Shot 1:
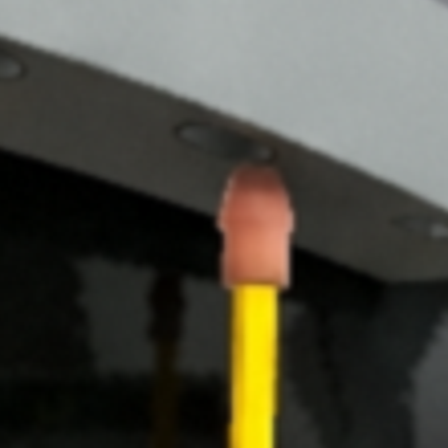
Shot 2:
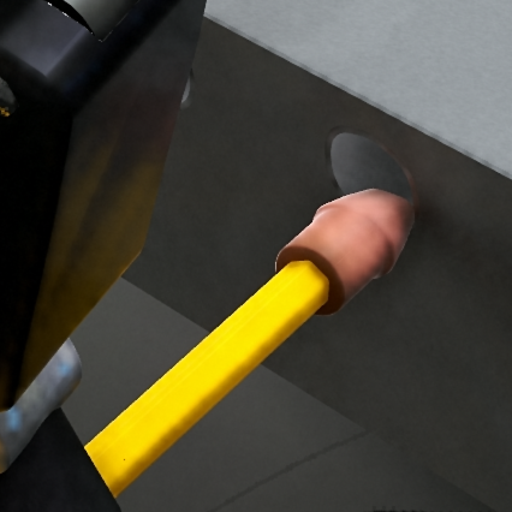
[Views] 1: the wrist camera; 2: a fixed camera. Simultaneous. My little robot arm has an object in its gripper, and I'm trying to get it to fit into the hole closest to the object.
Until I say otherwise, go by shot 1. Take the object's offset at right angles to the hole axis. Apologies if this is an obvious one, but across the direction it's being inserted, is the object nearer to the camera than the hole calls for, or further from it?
further
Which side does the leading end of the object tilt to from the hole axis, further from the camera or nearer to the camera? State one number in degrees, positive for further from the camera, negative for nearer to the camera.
-1
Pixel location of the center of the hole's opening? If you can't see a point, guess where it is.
(225,143)
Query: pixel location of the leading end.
(256,168)
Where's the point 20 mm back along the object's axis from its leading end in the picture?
(255,274)
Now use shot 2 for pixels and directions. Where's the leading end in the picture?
(392,204)
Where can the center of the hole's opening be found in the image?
(371,179)
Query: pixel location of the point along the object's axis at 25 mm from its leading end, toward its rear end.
(298,291)
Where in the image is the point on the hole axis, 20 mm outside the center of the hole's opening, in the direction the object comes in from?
(274,243)
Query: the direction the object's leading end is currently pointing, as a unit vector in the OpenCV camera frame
[0.53, -0.50, 0.69]
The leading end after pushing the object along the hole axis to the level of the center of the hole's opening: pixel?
(404,196)
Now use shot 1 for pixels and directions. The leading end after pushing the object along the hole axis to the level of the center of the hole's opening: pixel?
(259,155)
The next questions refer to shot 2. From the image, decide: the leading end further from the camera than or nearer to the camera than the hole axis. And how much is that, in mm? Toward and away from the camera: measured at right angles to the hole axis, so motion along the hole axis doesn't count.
4.9 mm nearer
